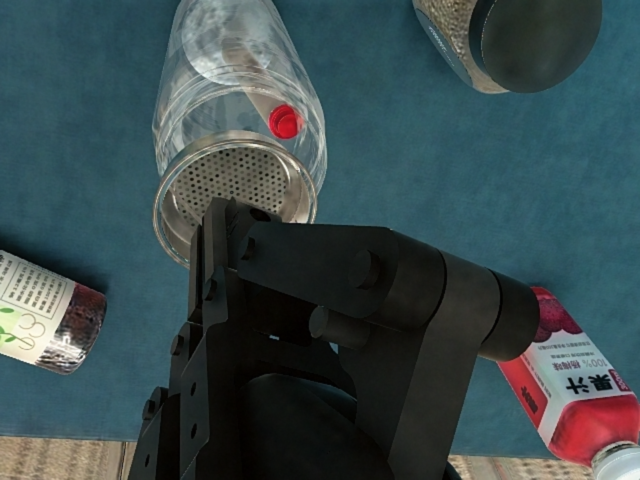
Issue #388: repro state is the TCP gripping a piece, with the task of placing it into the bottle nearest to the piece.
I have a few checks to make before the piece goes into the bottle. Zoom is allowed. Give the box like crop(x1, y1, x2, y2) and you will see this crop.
crop(120, 40, 410, 330)
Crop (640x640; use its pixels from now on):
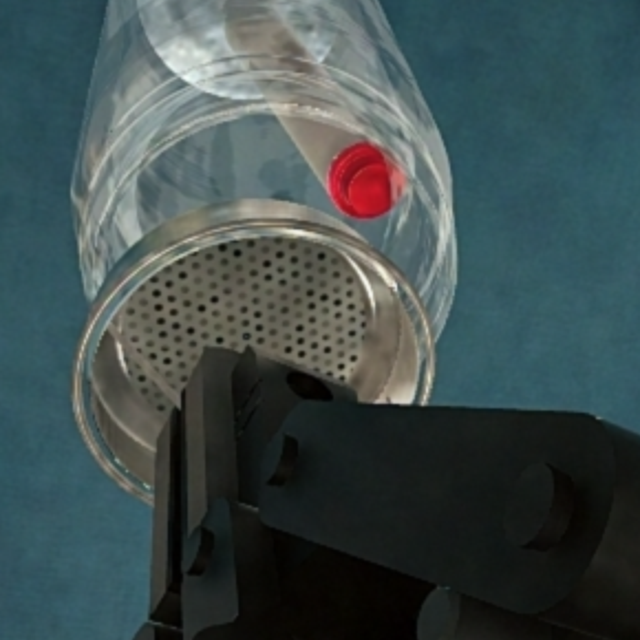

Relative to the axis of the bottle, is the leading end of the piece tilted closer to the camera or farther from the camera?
Closer

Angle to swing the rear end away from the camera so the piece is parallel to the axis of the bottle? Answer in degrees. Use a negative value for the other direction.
-3.5

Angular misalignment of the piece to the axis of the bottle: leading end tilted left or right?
Left

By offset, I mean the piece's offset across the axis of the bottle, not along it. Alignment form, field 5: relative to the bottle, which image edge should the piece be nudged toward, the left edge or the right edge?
Right edge

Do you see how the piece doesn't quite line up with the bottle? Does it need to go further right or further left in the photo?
It needs to go further right.
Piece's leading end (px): (246, 334)
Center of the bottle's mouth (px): (275, 280)
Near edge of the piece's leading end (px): (232, 199)
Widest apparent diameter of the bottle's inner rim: 339 px
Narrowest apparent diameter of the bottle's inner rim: 305 px
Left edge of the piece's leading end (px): (94, 356)
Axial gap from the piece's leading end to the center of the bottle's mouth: 15.8 mm
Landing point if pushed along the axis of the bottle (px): (242, 287)
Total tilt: 7.3°
